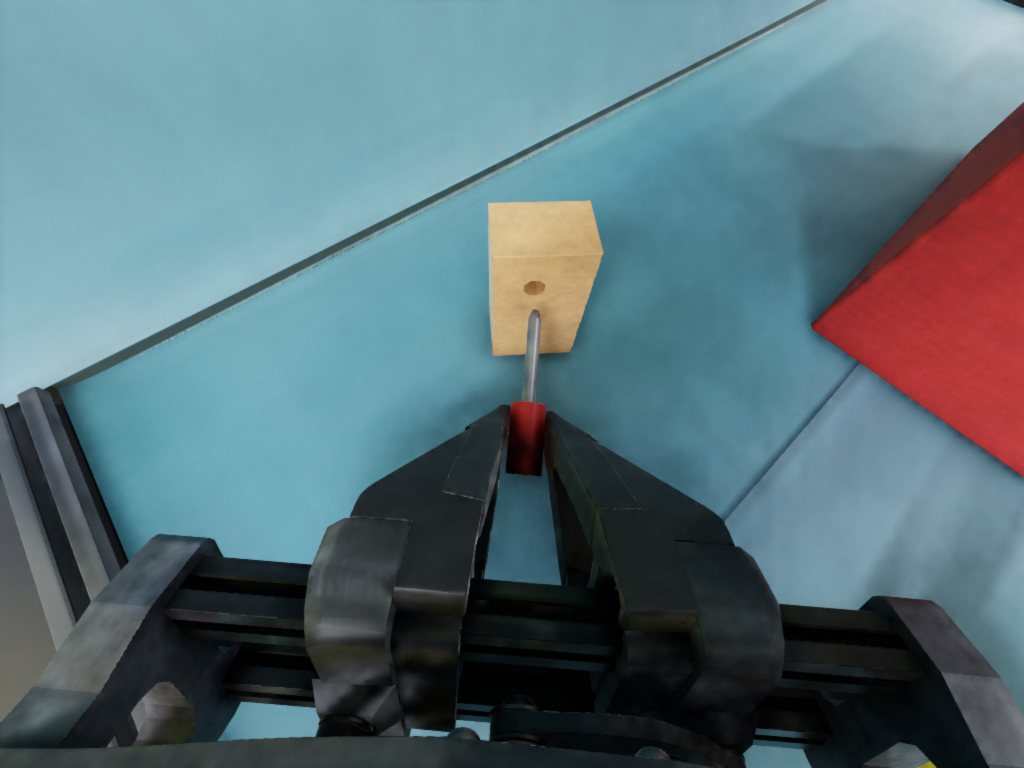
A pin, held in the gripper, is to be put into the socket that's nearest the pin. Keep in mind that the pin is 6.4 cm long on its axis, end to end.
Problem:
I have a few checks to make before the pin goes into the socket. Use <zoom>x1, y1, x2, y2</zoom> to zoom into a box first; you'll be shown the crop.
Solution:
<zoom>480, 260, 630, 410</zoom>
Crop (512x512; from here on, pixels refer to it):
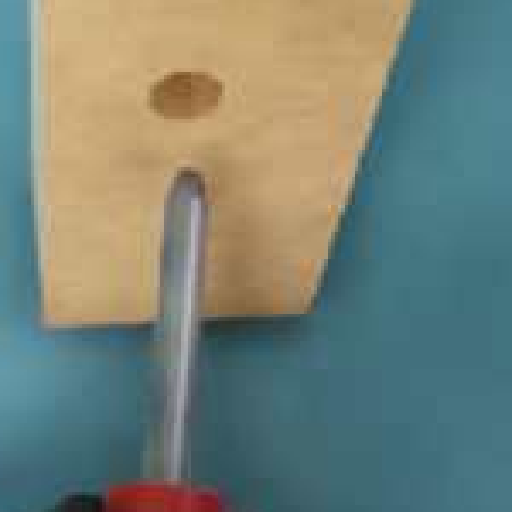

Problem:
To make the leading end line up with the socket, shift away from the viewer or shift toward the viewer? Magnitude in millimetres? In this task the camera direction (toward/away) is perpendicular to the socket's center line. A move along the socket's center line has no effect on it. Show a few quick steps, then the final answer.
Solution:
Leading end at (189, 171), socket at (185, 96)
Gap along the axis ≈ 7.1 mm
Pushed straight in, it lands at (182, 123)
Its miss has a component of 26.3 px away from the viewer
Scale that way ≈ 5.47 px/mm
Offset = 26.3 / 5.47 = 4.8 mm
Answer: toward, 4.8 mm

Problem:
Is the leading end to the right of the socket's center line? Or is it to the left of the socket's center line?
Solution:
left

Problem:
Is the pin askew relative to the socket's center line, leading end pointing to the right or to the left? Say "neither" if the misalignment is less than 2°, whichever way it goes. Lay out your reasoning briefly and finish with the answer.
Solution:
Leading end at (189, 171)
30 mm back along its center line: (170, 422)
If it were straight, that would be at (219, 399)
The difference has a component of 53.6 px to the left
At about 9.16 px/mm, that's 53.6 / 9.16 = 5.9 mm
Its rear end leans asin(5.9 / 30) = 11° that way, so its leading end points to the right
Answer: right

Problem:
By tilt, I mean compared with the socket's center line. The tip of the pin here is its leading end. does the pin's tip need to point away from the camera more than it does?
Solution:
yes

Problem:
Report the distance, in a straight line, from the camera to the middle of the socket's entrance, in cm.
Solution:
16.2 cm

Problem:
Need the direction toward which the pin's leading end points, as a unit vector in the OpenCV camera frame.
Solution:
[0.08, -0.98, 0.20]

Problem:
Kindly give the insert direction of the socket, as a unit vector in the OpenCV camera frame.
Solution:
[-0.08, -0.89, 0.44]

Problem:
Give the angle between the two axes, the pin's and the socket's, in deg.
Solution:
17°
